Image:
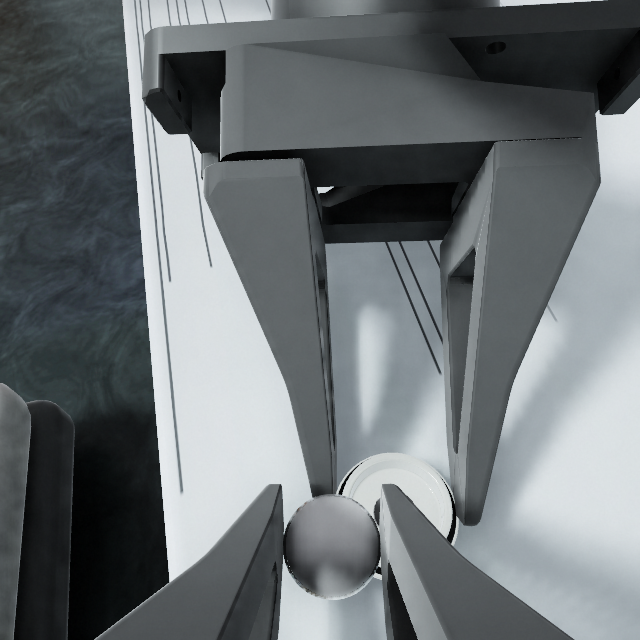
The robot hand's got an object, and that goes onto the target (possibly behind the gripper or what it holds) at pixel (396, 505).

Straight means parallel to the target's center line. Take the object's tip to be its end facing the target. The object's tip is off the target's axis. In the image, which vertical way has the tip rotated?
Up

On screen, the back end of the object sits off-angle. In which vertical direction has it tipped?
Down

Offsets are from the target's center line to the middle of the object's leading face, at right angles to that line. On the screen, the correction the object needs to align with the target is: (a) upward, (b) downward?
(a) upward

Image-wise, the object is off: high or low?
Low

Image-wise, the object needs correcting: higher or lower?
Higher

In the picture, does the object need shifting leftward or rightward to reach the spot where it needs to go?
It needs shifting rightward.
